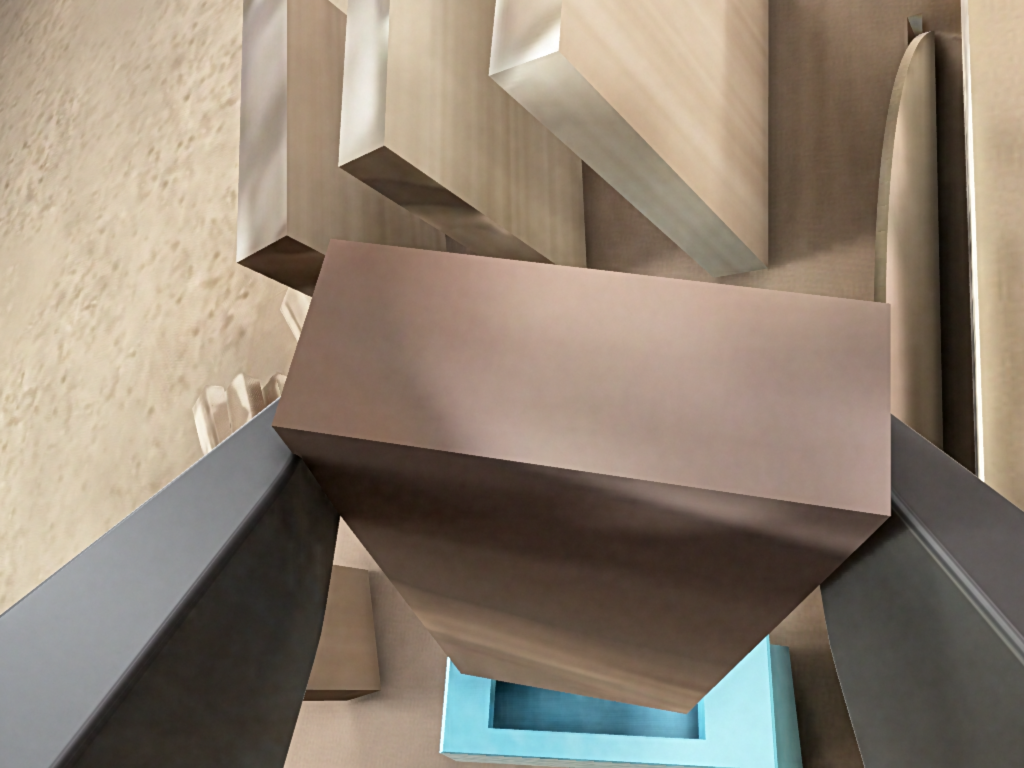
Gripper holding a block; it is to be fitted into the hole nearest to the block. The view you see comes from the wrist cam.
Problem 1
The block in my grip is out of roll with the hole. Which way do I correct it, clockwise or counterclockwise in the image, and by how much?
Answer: Counterclockwise, by 7°.

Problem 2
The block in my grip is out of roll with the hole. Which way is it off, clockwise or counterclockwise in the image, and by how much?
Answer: Clockwise, by 7°.

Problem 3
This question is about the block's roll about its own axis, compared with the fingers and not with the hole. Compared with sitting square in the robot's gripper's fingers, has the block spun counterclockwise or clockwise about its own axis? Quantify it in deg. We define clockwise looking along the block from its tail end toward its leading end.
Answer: Clockwise, 8°

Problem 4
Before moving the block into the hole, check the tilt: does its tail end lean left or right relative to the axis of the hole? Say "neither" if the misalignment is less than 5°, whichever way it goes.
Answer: neither

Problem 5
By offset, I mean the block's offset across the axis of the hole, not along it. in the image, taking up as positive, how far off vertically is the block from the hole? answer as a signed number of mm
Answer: +5 mm

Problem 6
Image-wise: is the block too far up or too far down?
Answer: Too far up
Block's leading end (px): (578, 649)
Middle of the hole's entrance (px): (596, 689)
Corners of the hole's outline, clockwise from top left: (493, 641), (702, 651), (705, 739), (487, 728)
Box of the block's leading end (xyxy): [460, 589, 694, 714]
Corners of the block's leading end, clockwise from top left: (477, 589), (694, 625), (686, 714), (460, 673)
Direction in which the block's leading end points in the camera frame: [0.06, 0.44, 0.90]
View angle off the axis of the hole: 7°
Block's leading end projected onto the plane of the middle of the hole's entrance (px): (578, 663)
